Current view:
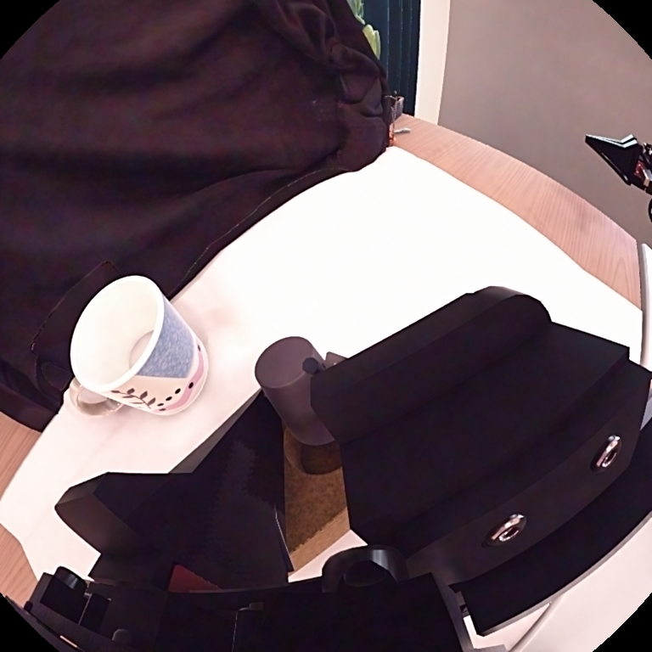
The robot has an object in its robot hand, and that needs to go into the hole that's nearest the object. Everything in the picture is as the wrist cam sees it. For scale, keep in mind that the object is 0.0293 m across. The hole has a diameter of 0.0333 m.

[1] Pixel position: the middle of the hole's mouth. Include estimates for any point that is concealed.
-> [319, 436]
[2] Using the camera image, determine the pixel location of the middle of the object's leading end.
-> [320, 412]
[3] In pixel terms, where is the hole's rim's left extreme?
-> [283, 439]
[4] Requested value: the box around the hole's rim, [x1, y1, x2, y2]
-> [283, 401, 358, 474]
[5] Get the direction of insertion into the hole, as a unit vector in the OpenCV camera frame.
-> [0.30, 0.65, 0.70]
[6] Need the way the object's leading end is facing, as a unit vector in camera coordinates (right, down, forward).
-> [0.34, 0.69, 0.64]
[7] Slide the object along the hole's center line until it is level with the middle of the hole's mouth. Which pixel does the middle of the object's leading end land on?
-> [326, 419]
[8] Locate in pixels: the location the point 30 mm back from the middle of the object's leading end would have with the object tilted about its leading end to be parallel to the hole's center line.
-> [291, 373]
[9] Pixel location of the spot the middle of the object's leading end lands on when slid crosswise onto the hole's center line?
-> [313, 430]
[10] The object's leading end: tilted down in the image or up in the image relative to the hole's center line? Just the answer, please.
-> Down
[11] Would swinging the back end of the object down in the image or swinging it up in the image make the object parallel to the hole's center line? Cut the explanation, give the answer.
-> Down
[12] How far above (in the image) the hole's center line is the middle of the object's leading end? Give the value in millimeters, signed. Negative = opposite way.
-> 7.6
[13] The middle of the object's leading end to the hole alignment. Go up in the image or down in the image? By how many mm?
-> Down, 7.6 mm
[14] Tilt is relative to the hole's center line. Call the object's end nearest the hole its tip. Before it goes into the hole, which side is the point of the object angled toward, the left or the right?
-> It's angled toward the right.
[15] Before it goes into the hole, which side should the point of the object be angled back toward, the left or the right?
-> It should be angled back toward the left.
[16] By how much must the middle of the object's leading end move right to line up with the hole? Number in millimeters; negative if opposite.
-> -2.9
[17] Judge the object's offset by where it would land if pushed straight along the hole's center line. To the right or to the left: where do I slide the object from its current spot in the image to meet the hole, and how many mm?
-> To the left, 2.9 mm
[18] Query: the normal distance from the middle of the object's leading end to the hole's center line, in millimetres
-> 8.1 mm
